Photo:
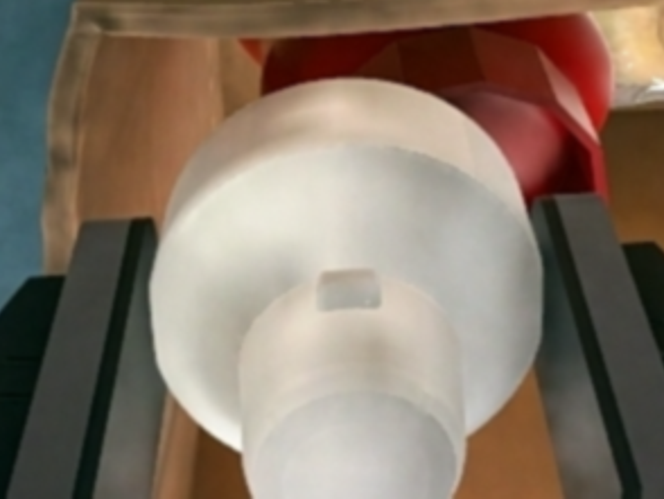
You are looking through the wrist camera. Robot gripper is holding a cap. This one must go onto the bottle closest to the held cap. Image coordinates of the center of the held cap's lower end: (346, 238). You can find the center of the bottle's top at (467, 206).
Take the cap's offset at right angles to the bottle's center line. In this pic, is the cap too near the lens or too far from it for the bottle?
Too near
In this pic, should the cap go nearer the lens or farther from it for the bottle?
Farther
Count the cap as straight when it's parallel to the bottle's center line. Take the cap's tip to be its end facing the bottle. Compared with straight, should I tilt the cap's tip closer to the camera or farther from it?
Closer to the camera.
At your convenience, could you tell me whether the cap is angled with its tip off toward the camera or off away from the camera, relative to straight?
Away
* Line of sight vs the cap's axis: 34°
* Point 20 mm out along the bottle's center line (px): (494, 323)
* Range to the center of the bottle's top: 14.2 cm
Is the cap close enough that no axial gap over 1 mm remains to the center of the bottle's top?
No
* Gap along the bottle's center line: 6.2 mm
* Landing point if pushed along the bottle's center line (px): (344, 205)
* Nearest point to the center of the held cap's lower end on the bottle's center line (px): (474, 239)
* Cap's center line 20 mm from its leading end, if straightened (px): (356, 369)
